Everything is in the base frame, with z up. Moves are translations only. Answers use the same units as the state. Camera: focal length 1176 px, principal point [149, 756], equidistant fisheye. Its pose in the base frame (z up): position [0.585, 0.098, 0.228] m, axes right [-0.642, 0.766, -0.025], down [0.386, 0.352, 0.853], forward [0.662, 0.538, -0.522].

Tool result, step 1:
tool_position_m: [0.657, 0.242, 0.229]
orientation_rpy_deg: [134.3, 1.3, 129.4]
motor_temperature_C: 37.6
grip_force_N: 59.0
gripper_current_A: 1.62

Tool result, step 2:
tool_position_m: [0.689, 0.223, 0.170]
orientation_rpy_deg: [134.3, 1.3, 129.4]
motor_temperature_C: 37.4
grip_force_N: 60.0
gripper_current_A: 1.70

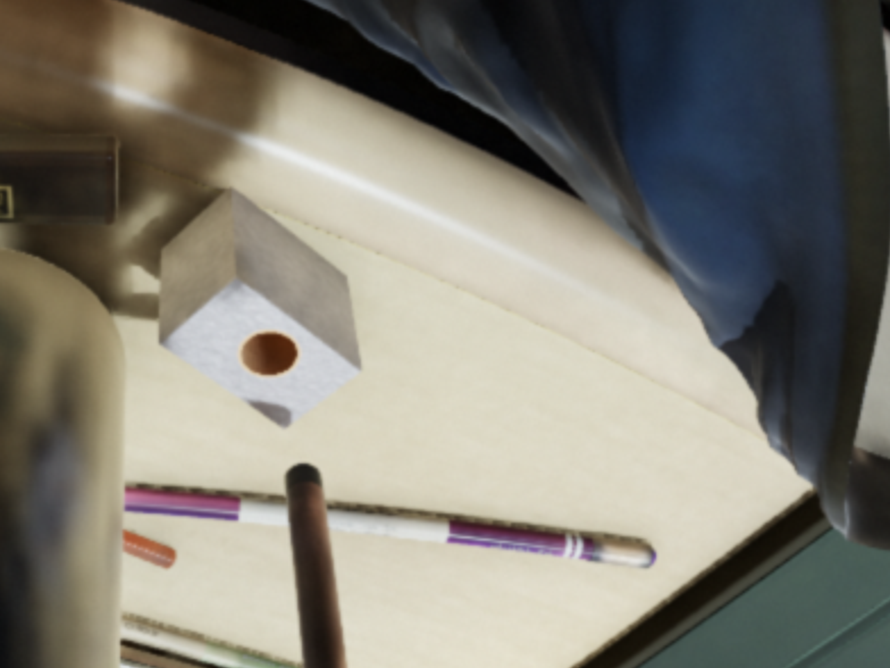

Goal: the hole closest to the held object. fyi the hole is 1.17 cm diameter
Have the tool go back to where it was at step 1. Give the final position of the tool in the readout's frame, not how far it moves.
[0.657, 0.242, 0.229]
